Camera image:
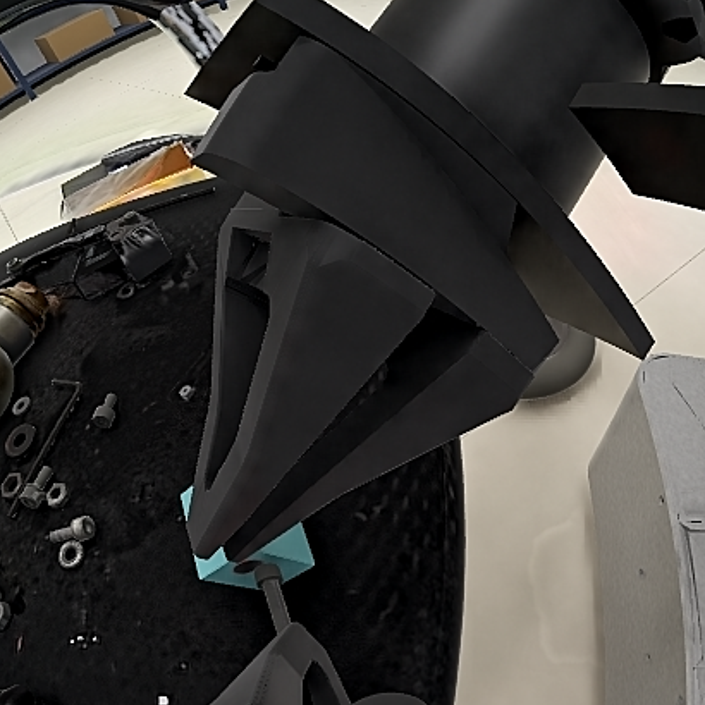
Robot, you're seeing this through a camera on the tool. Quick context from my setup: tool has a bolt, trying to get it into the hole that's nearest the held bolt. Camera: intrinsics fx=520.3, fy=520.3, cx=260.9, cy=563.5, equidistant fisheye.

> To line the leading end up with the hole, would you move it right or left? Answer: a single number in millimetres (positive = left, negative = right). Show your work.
Leading end at (265, 568), hole at (248, 567)
Gap along the axis ≈ 2.3 mm
Pushed straight in, it lands at (263, 562)
Its miss has a component of 16.5 px right
Scale that way ≈ 3.28 px/mm
Offset = 16.5 / 3.28 = 5.0 mm
Answer: 5.0
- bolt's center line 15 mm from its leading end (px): (278, 611)
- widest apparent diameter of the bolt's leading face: 27 px
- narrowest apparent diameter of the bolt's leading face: 13 px
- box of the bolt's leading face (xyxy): [252, 561, 278, 576]
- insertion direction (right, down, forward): [-0.25, -0.89, 0.38]
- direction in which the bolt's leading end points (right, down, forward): [-0.24, -0.82, 0.51]
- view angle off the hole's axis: 67°
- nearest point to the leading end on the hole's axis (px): (249, 573)
